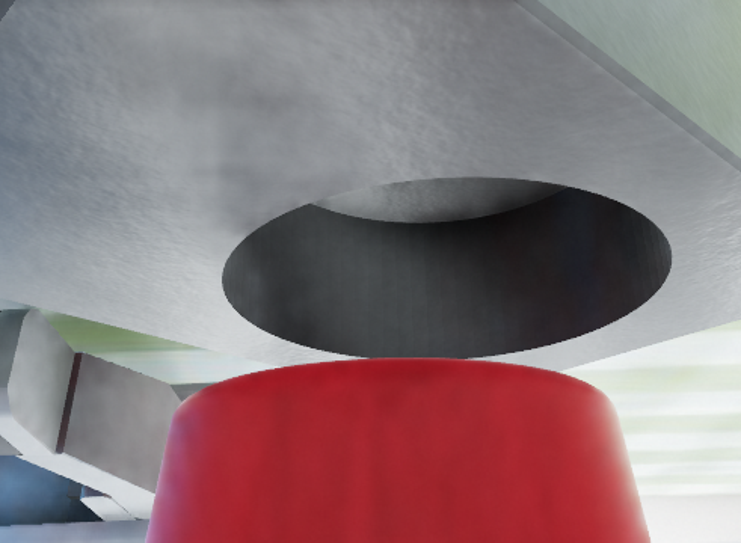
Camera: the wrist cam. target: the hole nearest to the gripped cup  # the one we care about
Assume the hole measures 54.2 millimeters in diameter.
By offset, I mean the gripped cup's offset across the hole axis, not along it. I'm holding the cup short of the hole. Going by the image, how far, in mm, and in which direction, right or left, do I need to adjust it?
6.5 mm, right
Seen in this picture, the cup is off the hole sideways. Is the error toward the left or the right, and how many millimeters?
Toward the left, 6.5 mm
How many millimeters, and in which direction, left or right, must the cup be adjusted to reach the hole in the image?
6.5 mm, right
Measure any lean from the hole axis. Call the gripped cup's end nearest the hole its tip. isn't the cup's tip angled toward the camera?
yes
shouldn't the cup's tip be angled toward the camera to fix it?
no
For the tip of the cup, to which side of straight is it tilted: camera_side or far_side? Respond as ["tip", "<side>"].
["tip", "camera_side"]
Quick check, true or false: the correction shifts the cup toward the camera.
False
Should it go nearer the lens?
No
